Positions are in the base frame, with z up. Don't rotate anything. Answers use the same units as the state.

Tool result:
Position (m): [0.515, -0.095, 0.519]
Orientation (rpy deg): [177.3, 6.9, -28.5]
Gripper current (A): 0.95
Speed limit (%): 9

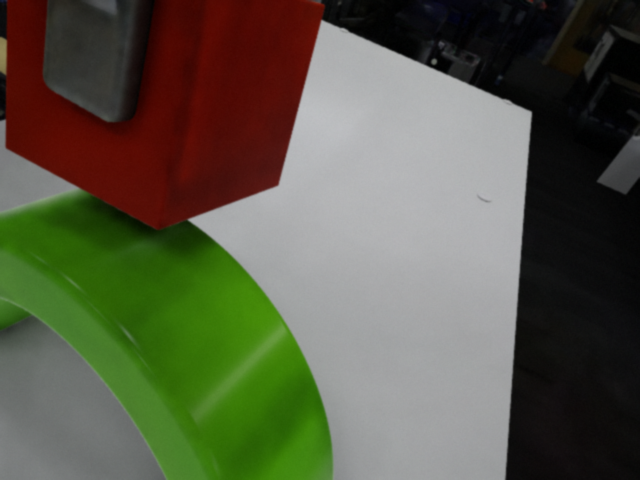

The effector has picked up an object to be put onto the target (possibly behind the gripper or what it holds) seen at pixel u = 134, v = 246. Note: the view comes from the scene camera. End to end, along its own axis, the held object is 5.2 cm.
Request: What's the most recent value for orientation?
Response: [177.3, 6.9, -28.5]

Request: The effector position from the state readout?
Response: [0.515, -0.095, 0.519]

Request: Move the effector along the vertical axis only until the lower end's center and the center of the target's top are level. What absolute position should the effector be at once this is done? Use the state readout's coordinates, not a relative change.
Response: [0.515, -0.095, 0.510]
